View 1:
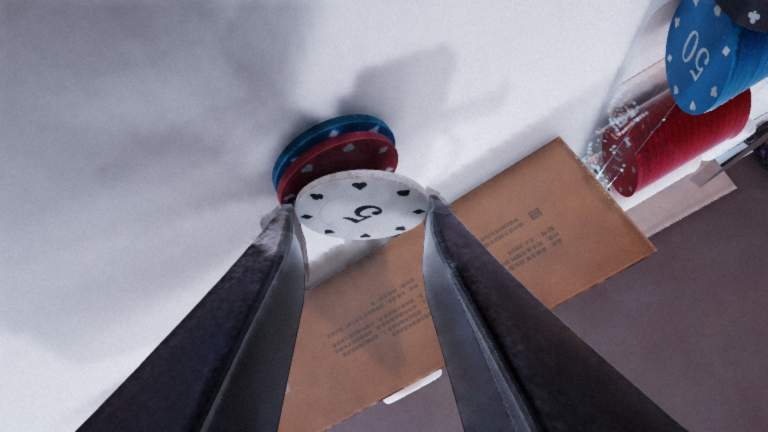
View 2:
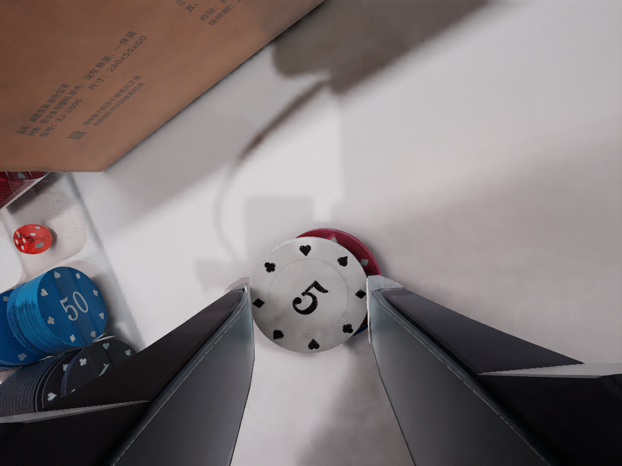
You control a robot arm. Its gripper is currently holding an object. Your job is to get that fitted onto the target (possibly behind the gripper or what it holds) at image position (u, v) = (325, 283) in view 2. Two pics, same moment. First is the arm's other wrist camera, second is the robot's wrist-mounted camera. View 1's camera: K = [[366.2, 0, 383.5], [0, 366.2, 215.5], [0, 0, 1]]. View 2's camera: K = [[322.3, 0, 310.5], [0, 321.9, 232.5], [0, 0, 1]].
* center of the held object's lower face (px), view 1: (363, 205)
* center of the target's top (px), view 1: (342, 183)
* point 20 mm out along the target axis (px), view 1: (370, 238)
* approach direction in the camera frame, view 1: [-0.44, -0.81, 0.38]
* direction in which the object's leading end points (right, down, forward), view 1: [-0.05, -0.90, 0.44]
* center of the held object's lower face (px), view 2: (309, 294)
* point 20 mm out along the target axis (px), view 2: (303, 305)
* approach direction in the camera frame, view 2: [0.38, -0.19, 0.91]
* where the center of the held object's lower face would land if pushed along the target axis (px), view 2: (319, 284)
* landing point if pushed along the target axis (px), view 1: (349, 179)
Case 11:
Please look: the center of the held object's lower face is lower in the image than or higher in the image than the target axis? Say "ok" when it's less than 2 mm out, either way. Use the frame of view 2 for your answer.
ok
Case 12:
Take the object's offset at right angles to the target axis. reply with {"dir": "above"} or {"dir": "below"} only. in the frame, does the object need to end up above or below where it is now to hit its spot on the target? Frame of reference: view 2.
{"dir": "above"}
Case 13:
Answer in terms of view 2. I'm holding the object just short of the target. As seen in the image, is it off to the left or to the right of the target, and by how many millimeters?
To the left, 2 mm
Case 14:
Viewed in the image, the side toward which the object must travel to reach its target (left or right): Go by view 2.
Right
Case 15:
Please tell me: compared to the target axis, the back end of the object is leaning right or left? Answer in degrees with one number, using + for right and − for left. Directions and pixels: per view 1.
-23
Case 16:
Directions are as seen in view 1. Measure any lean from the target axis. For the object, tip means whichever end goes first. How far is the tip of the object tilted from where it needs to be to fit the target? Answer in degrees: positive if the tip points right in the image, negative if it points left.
+23°
